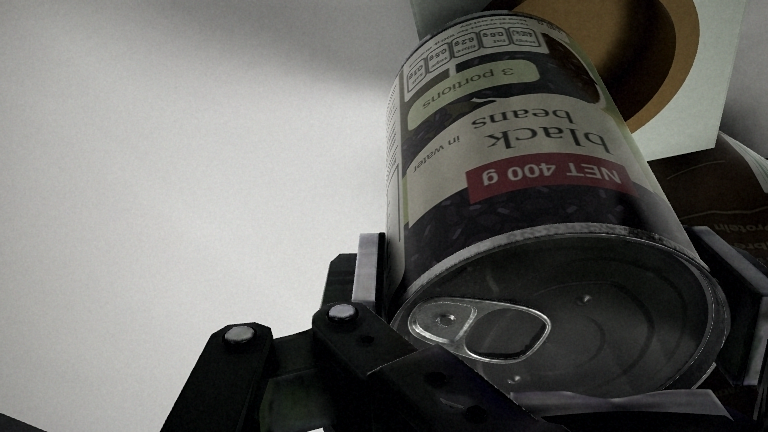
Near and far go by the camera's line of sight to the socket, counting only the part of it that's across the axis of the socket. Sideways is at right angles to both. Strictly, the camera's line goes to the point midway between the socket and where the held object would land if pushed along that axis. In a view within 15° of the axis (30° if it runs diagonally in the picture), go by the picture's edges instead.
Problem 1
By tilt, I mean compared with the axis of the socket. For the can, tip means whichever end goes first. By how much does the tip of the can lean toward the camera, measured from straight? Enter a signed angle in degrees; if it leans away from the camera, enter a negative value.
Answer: -10°
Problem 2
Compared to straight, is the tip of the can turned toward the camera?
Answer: No
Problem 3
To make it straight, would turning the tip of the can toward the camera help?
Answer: Yes
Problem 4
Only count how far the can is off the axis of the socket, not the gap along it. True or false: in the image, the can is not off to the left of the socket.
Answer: False
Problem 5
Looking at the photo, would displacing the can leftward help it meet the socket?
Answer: No
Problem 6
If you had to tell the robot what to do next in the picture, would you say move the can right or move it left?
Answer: I'd say move it right.
